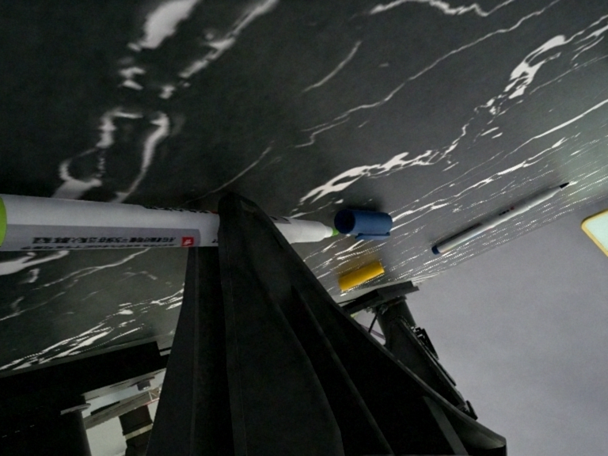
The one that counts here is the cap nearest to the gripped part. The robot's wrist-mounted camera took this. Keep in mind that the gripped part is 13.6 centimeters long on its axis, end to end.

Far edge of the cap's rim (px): [335, 221]
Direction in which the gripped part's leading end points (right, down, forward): [0.55, 0.02, 0.83]
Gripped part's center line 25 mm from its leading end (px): [305, 231]
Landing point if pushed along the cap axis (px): [340, 232]
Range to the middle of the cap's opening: 18.9 cm
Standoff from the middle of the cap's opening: 2.2 mm
